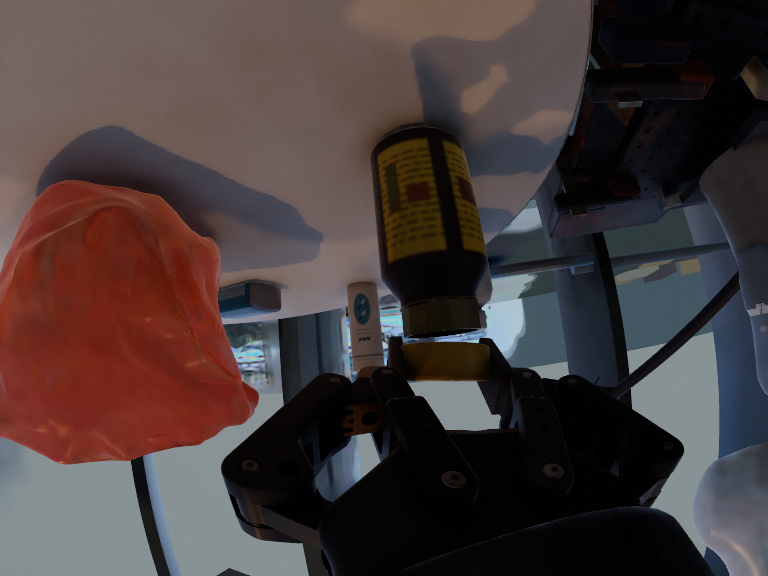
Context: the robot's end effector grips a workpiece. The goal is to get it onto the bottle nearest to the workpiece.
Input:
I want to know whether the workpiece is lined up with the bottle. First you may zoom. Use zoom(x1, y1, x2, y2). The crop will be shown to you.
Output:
zoom(350, 260, 500, 410)
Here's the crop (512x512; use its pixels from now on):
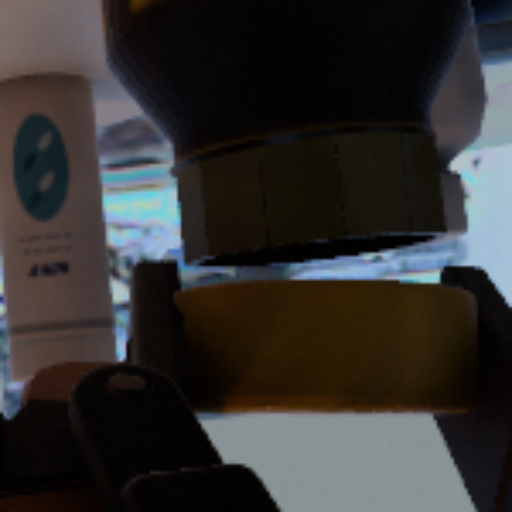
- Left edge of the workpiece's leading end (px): x=169, y=292
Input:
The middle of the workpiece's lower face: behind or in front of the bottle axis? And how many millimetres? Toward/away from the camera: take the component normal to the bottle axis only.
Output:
Unclear from this view: probably between 11 mm in front and 14 mm behind. A closer look or another angle would help.
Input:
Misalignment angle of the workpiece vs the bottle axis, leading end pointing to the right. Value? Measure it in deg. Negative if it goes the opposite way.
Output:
7
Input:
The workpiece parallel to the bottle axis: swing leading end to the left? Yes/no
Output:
Yes
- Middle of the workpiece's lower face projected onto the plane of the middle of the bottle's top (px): x=317, y=253
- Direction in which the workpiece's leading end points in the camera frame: [0.04, -0.96, 0.27]
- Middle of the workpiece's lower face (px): x=322, y=293
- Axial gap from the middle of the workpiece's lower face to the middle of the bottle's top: 6 mm
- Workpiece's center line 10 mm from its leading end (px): x=320, y=367
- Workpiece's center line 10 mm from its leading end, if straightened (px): x=330, y=367
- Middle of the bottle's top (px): x=317, y=253
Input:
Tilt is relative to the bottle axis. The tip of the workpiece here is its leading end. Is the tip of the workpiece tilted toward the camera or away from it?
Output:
away
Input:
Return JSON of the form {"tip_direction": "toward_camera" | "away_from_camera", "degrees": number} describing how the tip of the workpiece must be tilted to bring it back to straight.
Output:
{"tip_direction": "toward_camera", "degrees": 4}
